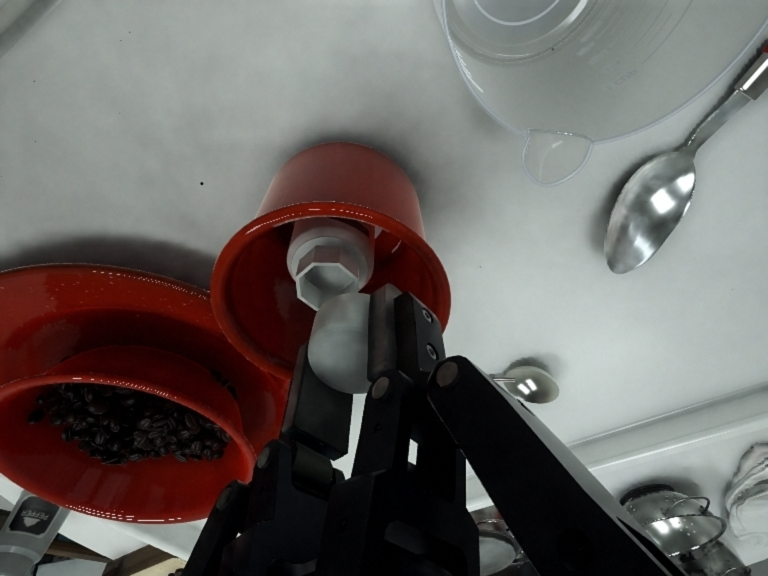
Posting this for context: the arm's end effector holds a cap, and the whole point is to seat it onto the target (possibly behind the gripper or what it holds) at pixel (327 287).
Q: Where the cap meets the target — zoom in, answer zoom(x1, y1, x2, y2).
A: zoom(240, 170, 480, 410)
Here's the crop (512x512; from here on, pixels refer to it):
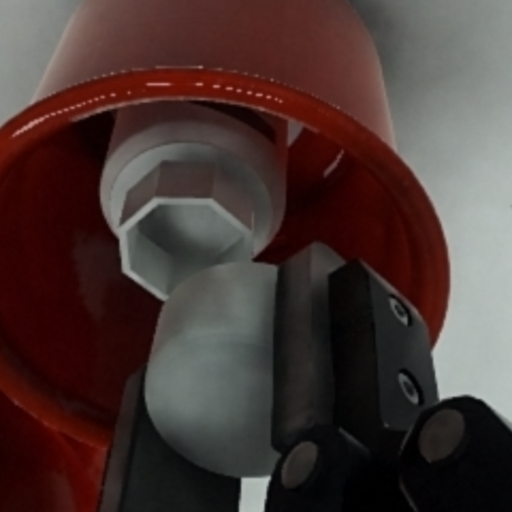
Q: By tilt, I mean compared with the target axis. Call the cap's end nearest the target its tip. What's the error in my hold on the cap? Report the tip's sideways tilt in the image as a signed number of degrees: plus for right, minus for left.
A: 7°
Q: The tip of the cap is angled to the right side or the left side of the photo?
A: It is angled to the right side.
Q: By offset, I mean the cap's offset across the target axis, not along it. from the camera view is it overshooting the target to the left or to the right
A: to the right
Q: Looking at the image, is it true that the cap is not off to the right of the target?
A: No
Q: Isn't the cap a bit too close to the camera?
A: Yes
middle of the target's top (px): (187, 251)
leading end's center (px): (255, 345)
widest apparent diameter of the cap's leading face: 200 px
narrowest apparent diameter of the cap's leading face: 154 px
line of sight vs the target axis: 38°
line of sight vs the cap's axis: 40°
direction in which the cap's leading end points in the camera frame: [0.10, -0.54, 0.83]
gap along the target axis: 29 mm
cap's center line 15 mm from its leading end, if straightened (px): (252, 415)
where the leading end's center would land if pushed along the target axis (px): (260, 235)
